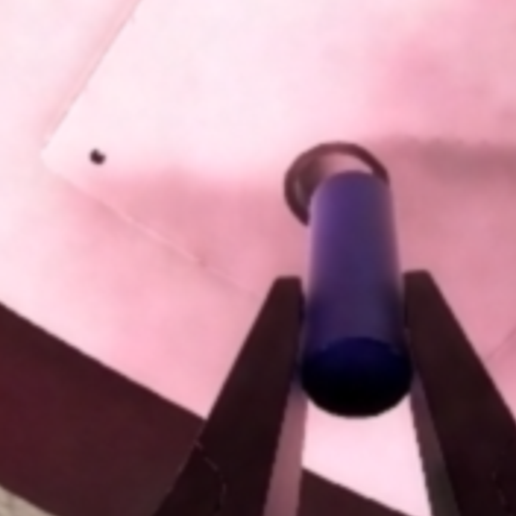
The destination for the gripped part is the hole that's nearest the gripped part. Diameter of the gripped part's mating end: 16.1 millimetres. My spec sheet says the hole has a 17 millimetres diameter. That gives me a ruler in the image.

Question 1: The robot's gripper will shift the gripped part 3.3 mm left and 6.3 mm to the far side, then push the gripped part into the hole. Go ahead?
Yes. It's already straight, so go ahead.
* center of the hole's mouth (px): [336, 190]
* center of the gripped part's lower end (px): [353, 206]
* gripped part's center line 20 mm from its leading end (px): [354, 266]
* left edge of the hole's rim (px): [295, 189]
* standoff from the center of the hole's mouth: 16.8 mm
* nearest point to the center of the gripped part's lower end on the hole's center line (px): [335, 234]
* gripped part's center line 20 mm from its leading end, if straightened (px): [353, 267]
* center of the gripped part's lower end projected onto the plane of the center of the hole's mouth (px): [353, 163]
